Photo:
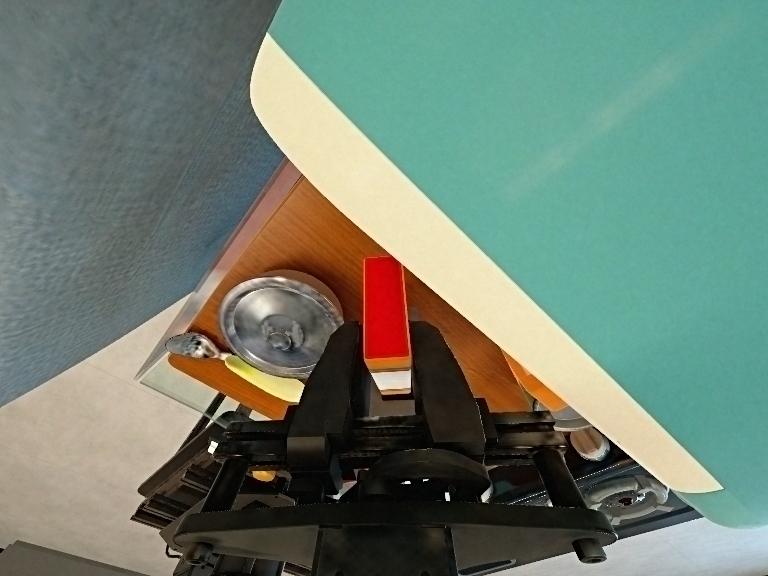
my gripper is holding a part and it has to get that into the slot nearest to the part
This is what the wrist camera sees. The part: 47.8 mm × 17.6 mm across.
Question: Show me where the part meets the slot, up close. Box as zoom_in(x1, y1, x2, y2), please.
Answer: zoom_in(300, 240, 480, 420)
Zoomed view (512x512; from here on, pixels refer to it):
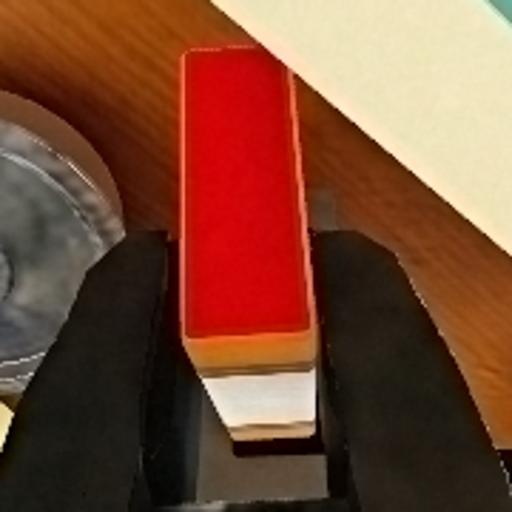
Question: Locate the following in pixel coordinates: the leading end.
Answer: x=267, y=327
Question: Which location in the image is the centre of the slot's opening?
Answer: x=276, y=333
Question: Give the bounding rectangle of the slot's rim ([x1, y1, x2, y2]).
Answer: [228, 227, 332, 457]
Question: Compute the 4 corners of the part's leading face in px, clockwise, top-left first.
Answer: x=225, y=232, x=297, y=227, x=315, y=437, x=231, y=441
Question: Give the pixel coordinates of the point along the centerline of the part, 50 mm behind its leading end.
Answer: x=251, y=238
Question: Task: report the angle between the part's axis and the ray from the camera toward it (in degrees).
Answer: 17°
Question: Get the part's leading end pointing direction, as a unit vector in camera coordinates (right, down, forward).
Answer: [0.08, 0.52, 0.85]
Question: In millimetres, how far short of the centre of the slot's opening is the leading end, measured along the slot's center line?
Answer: 0.4 mm
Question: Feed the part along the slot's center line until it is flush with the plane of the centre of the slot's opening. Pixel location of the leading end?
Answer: x=267, y=327
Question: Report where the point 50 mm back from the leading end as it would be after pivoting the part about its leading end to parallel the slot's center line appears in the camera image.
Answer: x=250, y=241
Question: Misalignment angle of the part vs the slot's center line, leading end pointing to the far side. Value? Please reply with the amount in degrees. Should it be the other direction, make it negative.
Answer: -1
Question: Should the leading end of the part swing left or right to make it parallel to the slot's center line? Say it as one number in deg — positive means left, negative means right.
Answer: 0
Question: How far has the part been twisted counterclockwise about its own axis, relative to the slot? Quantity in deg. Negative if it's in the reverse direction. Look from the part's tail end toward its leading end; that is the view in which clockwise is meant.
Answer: 1
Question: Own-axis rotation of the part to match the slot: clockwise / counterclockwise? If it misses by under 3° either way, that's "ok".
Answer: ok
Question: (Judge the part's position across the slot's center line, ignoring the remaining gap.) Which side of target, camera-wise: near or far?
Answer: Far.
